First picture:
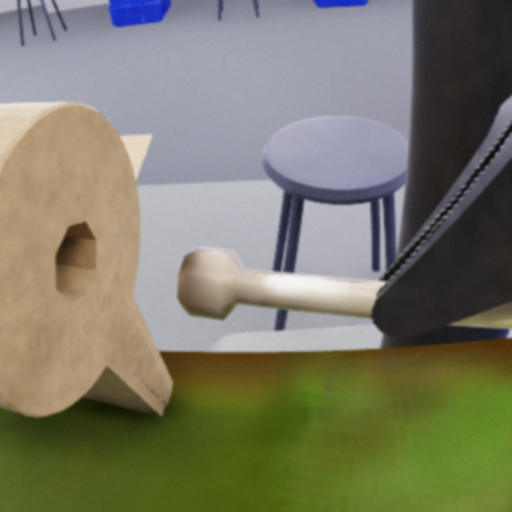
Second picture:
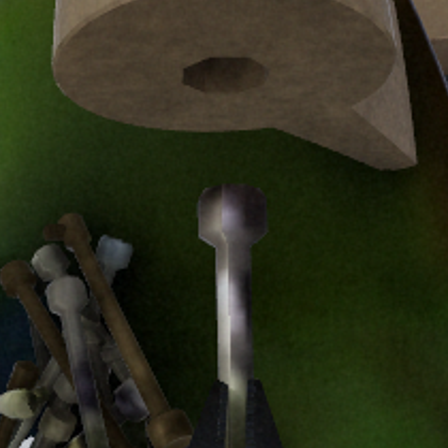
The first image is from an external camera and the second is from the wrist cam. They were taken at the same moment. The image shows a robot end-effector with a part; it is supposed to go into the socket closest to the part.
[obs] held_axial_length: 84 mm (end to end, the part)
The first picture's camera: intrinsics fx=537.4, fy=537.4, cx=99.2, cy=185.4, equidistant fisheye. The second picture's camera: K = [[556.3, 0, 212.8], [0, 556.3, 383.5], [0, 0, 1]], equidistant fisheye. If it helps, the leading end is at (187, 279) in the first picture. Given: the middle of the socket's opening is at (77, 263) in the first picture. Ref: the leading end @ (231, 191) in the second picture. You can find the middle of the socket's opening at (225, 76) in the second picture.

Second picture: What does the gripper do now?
It's lined up and straight, so guide it straight in.
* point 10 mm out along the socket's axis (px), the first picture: (129, 270)
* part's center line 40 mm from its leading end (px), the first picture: (442, 305)
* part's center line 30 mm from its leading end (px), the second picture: (235, 382)
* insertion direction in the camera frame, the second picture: [-0.04, -0.99, -0.10]
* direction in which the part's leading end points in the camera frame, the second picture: [-0.02, -1.00, -0.09]
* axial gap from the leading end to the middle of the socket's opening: 20 mm
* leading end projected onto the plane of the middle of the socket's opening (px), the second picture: (225, 76)
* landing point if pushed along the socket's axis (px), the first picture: (77, 264)
